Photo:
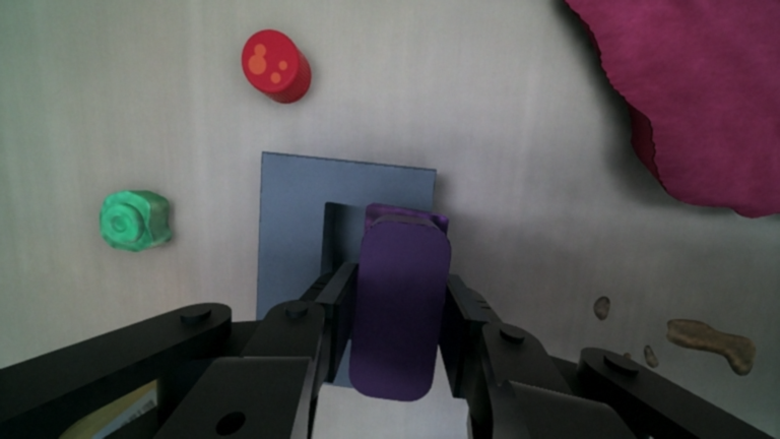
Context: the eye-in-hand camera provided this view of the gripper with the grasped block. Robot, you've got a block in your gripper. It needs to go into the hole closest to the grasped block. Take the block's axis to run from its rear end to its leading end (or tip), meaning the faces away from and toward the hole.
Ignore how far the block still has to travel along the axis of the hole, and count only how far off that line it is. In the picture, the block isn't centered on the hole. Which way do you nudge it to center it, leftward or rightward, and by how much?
Leftward, 20 mm
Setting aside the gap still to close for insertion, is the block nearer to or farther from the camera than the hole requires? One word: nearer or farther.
nearer
